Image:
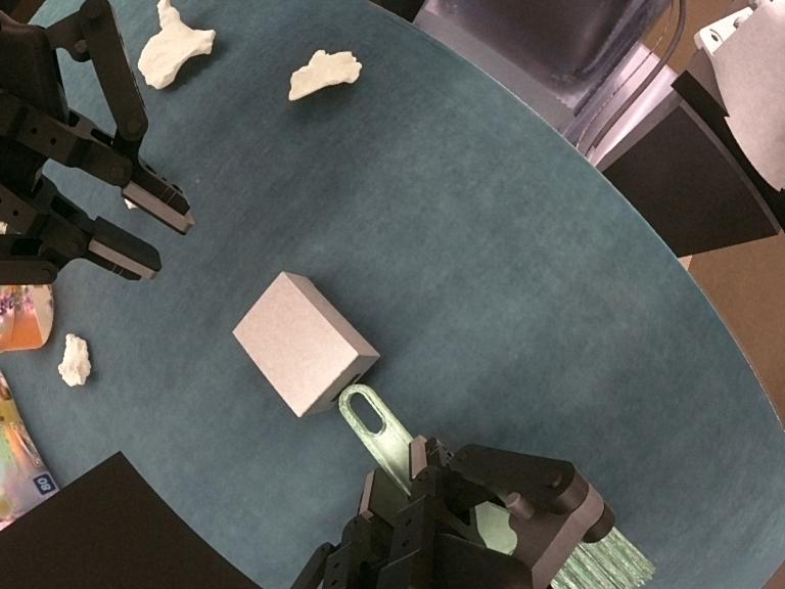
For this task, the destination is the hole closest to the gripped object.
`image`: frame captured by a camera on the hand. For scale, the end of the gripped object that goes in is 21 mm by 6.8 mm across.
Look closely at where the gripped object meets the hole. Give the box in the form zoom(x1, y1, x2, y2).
zoom(280, 330, 420, 470)
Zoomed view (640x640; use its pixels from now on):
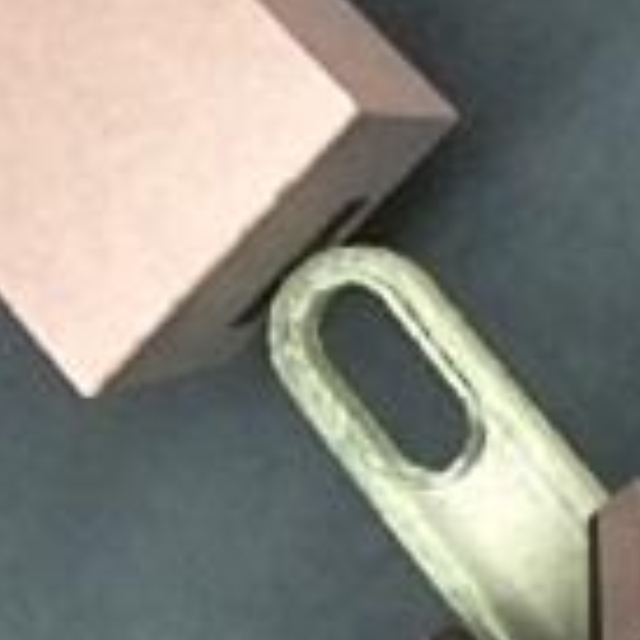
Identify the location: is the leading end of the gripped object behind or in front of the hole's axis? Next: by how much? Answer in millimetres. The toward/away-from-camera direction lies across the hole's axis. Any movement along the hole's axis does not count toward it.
Can't tell exactly from this view: somewhere between 11.0 mm in front and 0.0 mm. A closer look or another angle would help.
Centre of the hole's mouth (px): (298, 264)
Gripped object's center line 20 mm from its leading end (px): (410, 401)
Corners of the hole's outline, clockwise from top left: (349, 199), (372, 198), (252, 323), (225, 329)
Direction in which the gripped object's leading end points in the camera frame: [-0.62, -0.71, 0.34]
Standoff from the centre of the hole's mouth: 1.4 mm
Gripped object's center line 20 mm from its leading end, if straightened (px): (423, 390)
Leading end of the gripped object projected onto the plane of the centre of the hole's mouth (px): (298, 257)
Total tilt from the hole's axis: 6°
